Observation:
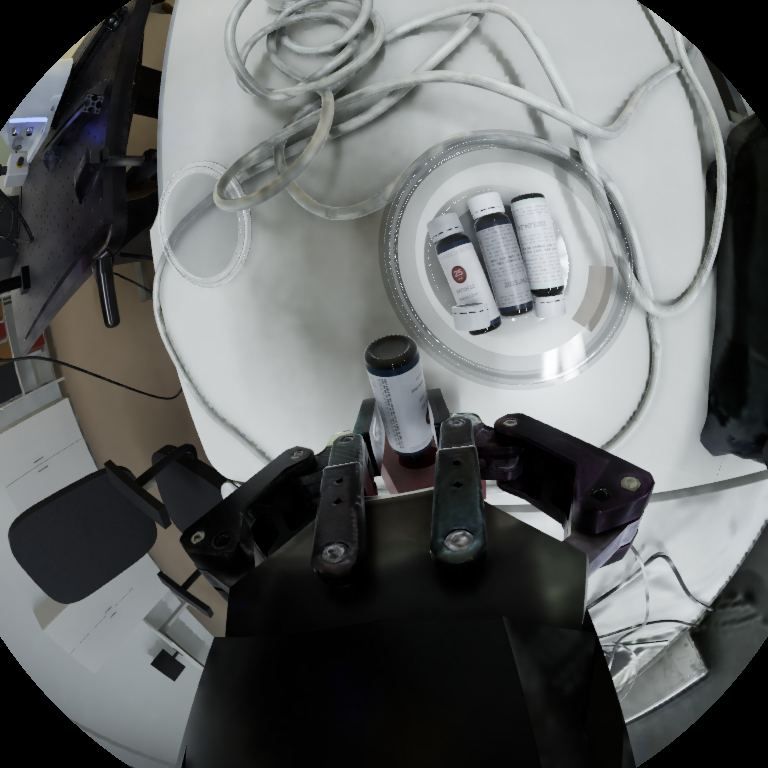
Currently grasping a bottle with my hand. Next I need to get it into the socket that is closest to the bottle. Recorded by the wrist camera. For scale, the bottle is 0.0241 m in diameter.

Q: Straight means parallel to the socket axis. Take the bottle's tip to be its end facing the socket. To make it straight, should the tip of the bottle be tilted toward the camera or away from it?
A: The tip should be tilted 20° toward the camera.
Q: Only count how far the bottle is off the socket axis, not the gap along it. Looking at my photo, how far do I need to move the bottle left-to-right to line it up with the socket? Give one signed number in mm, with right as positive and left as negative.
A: +3 mm
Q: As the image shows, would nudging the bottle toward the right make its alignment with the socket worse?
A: No
